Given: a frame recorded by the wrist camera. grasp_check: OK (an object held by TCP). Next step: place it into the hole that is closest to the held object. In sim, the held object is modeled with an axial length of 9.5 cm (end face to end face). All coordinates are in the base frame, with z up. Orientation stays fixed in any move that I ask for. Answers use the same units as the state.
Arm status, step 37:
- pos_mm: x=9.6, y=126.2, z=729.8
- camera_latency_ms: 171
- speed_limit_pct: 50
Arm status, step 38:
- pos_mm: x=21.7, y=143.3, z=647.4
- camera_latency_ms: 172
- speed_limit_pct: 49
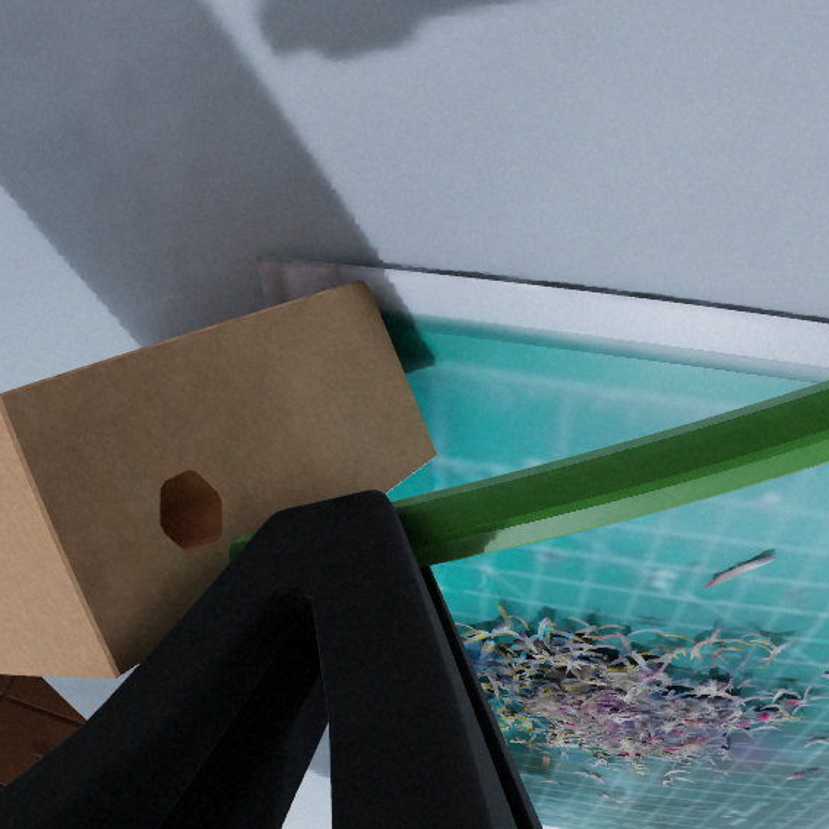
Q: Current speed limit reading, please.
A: 49%

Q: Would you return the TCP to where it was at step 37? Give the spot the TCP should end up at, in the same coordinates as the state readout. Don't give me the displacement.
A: x=9.6, y=126.2, z=729.8
